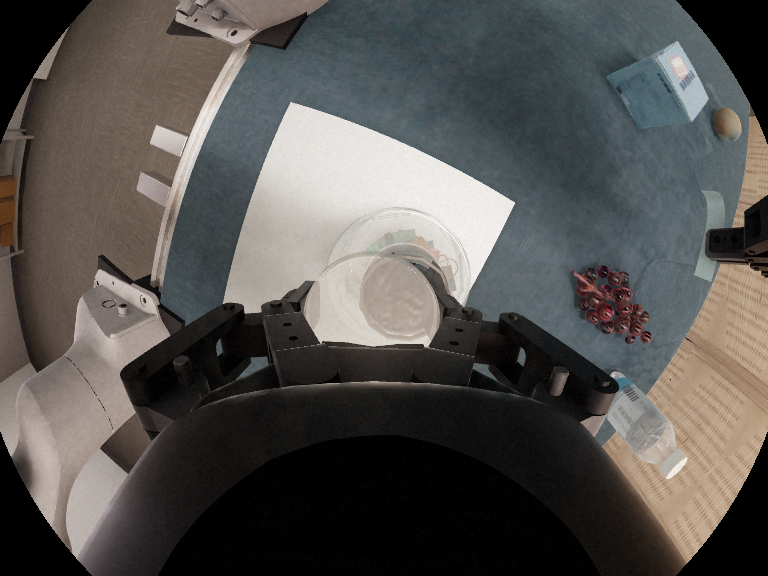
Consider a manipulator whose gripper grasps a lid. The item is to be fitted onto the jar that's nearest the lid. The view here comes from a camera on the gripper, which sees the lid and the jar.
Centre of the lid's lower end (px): (371, 316)
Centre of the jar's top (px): (404, 300)
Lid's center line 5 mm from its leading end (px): (371, 320)
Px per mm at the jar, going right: 1.8
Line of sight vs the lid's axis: 23°
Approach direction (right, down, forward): [0.05, -0.30, 0.95]
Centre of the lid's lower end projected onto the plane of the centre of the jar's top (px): (377, 292)
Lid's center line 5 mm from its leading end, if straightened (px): (370, 320)

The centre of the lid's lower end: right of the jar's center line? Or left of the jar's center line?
Left

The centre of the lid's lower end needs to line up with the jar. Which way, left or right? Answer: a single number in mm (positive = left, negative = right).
-15.7

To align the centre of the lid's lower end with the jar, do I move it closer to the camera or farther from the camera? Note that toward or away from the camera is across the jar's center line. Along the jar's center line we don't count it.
Farther

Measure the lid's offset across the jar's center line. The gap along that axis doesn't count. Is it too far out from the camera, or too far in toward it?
Too far in toward the camera, 3.4 mm.

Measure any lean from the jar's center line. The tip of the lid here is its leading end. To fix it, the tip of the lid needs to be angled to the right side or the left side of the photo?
It needs to be angled to the right side.

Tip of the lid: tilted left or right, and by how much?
Left by 5°
